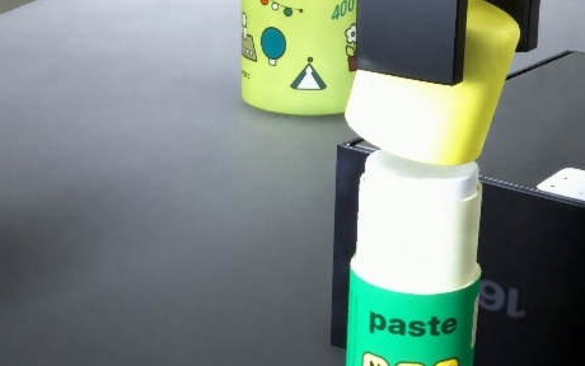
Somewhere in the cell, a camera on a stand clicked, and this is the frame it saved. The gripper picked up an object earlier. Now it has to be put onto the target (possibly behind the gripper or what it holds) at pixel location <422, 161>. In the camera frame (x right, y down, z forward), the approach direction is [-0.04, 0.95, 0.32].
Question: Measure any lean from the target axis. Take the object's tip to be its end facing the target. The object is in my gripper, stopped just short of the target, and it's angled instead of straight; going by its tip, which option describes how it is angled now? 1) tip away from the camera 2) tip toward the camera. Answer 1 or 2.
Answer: 1
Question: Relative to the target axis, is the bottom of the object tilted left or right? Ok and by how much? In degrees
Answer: left, 13 degrees
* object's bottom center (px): (413, 131)
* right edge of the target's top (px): (479, 165)
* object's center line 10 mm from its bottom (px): (426, 90)
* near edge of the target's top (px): (421, 180)
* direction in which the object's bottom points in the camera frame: [-0.25, 0.87, 0.41]
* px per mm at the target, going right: 4.6
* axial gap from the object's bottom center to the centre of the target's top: 6.3 mm
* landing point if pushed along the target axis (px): (411, 158)
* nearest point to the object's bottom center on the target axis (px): (424, 133)
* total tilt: 14 degrees
